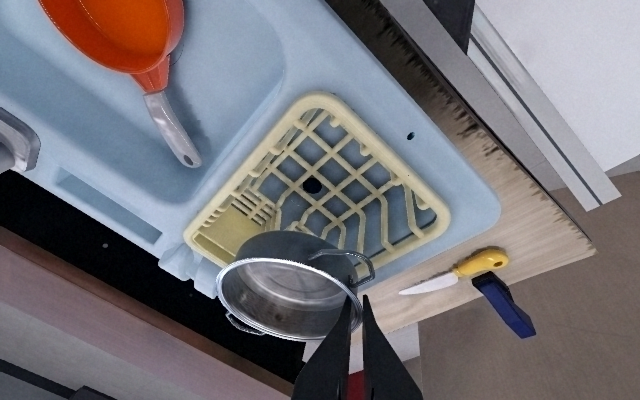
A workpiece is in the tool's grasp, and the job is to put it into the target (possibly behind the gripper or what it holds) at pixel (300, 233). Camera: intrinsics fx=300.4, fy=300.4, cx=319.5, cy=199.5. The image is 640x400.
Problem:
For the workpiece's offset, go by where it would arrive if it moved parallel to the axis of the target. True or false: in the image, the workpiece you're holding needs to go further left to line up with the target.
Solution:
True
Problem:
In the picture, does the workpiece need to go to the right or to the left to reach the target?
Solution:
It needs to go to the left.
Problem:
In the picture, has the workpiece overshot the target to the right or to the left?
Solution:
It has overshot to the right.
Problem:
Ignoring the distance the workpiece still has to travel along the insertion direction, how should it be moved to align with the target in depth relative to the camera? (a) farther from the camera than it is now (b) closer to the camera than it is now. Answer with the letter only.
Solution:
b
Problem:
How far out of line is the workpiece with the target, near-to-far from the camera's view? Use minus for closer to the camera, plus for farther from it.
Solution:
+17 mm
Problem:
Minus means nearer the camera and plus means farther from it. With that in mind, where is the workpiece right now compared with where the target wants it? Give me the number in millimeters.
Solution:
+17 mm
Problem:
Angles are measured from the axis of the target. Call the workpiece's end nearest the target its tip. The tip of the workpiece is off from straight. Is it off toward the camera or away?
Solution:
toward
